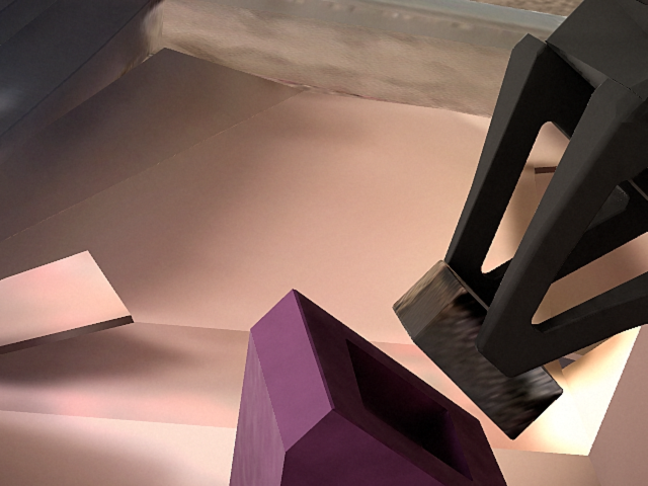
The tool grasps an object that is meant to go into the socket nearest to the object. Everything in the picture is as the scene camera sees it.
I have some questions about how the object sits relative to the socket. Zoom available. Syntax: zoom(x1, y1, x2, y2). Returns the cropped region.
zoom(270, 206, 550, 486)
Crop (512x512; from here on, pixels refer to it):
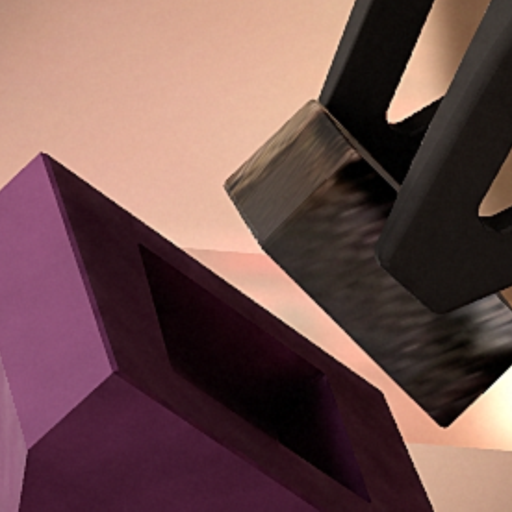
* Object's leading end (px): x=329, y=306
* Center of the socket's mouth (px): x=253, y=372
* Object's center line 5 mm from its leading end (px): x=353, y=284
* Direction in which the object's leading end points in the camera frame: [-0.72, 0.69, 0.08]
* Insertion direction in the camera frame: [-0.70, 0.66, 0.27]
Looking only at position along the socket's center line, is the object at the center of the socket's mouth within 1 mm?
No
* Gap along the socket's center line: 16.1 mm
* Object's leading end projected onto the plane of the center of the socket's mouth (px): x=253, y=374
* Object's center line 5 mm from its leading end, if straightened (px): x=352, y=285
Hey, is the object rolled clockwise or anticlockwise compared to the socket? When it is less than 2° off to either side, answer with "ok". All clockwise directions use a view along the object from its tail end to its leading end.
Clockwise
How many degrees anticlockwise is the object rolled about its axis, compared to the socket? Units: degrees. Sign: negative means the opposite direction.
-11
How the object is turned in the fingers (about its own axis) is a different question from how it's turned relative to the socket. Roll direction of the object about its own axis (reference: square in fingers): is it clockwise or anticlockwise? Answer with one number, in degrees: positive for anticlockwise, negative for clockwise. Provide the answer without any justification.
0
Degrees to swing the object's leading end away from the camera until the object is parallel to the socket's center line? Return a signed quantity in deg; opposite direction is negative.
11
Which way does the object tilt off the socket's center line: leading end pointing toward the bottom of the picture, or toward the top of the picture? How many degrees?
Down, 1°
